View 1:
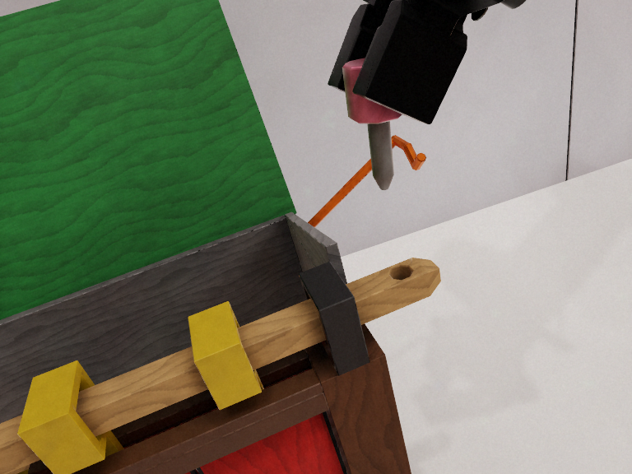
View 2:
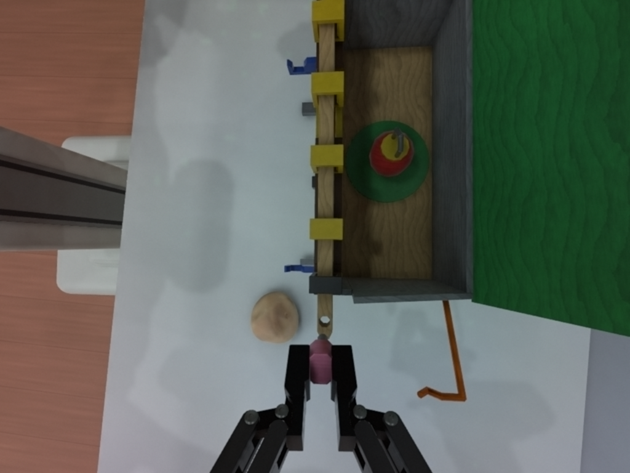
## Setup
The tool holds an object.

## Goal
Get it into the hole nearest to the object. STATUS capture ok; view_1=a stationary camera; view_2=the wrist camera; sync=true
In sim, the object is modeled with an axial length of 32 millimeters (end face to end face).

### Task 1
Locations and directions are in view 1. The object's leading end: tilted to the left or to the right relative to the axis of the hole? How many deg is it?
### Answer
Left, 4 degrees
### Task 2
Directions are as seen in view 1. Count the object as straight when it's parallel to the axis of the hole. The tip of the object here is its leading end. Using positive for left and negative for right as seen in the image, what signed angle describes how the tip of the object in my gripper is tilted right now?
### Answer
4°
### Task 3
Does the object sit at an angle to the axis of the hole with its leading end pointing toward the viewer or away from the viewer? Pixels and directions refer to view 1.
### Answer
Toward
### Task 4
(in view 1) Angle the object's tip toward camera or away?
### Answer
away
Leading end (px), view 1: x=384, y=189
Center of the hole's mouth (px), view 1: x=400, y=272
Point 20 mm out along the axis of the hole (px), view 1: x=390, y=212
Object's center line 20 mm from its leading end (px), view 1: x=377, y=112
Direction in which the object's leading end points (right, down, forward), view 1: [0.15, 0.87, 0.48]
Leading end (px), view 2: x=322, y=335
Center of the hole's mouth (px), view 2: x=324, y=321
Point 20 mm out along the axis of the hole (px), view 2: x=322, y=331
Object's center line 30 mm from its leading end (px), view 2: x=320, y=366
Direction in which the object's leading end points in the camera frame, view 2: [0.06, -0.07, 1.00]
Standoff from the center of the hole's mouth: 26.9 mm
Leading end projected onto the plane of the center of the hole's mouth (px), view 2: x=325, y=321
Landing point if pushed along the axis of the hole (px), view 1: x=399, y=271
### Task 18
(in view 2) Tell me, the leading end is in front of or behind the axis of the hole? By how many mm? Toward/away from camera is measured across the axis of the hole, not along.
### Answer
In front, 0.3 mm
